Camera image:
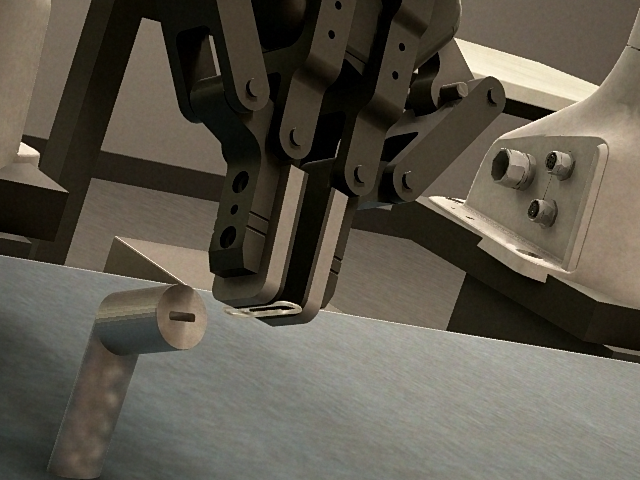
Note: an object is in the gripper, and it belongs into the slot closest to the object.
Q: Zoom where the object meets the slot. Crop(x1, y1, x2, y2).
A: crop(150, 200, 360, 410)
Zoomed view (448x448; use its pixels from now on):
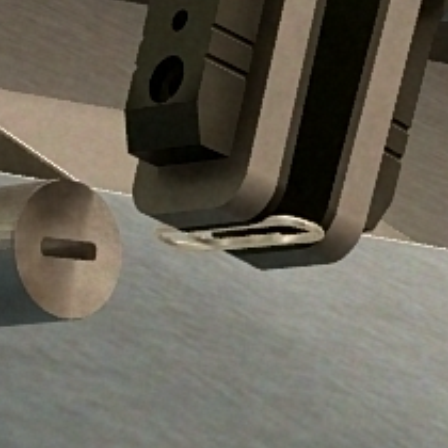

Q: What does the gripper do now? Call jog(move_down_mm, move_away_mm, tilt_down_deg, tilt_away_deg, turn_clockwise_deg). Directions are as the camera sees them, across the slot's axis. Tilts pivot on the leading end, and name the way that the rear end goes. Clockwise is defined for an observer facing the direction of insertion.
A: jog(-0.2, -6.0, 0, 1, -15)

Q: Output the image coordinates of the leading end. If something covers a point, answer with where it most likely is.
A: (162, 240)

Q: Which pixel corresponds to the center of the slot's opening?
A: (68, 249)

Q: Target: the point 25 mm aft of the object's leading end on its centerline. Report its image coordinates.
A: (292, 227)

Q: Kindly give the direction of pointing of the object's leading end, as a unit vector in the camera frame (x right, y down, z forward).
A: [-0.69, 0.09, 0.72]

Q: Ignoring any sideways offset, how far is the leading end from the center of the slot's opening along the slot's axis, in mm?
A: 11.7 mm

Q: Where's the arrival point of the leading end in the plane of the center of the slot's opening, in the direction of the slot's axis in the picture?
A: (103, 247)
